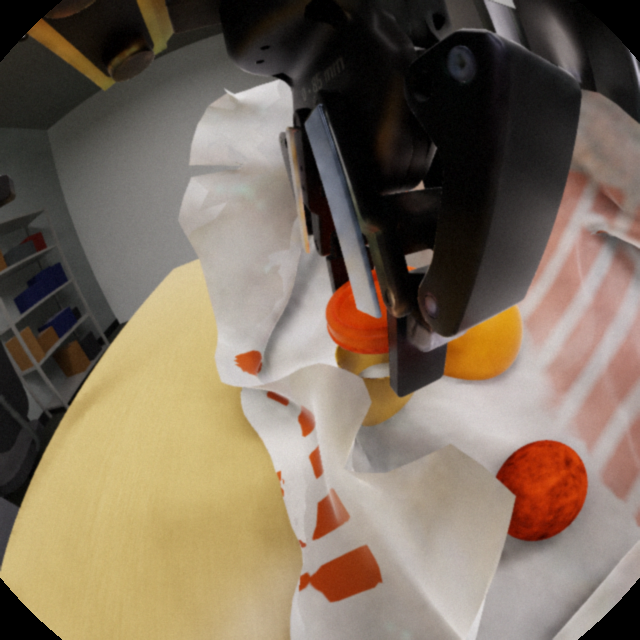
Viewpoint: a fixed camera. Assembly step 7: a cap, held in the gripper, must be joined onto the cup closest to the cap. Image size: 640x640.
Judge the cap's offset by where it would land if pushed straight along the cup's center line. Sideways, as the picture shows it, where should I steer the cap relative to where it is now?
Further left
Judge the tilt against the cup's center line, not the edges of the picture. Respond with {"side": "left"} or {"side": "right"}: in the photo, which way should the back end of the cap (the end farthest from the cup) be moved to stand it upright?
{"side": "right"}
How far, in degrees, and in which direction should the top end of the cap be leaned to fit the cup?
6° to the right
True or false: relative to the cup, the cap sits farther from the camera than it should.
False
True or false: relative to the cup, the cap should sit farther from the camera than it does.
True
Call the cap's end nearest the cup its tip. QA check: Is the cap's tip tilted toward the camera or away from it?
The tip is tilted 5° away from the camera.
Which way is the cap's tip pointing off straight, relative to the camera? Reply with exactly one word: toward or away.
away
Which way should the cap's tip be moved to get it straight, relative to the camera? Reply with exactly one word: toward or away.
toward
